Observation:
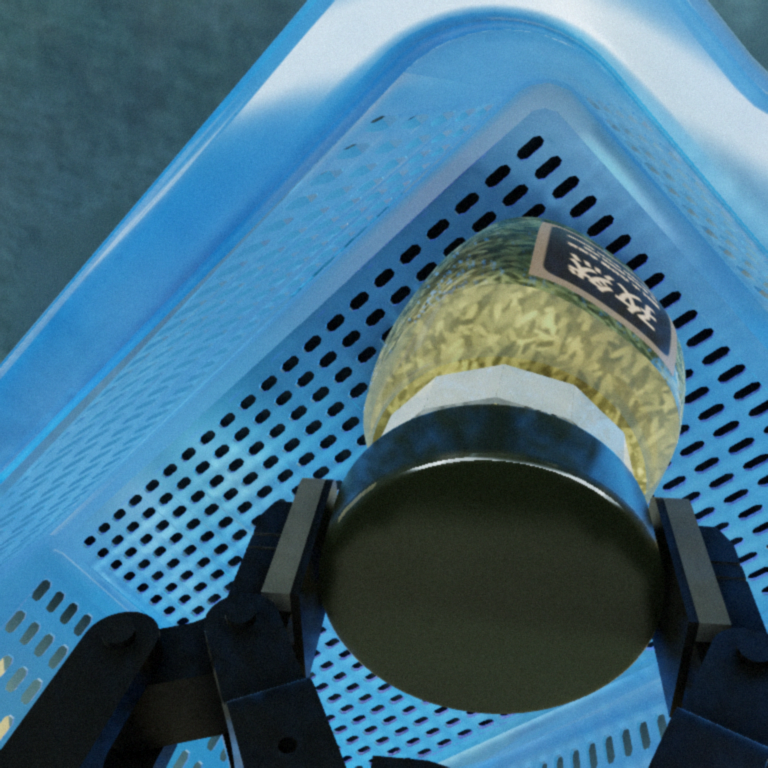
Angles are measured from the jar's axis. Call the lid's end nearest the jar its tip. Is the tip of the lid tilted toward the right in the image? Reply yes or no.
no

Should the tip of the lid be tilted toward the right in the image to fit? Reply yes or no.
yes

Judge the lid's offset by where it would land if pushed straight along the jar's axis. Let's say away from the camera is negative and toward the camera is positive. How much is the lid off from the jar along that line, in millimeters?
-0.6 mm

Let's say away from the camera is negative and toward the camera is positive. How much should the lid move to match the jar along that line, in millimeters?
+0.6 mm
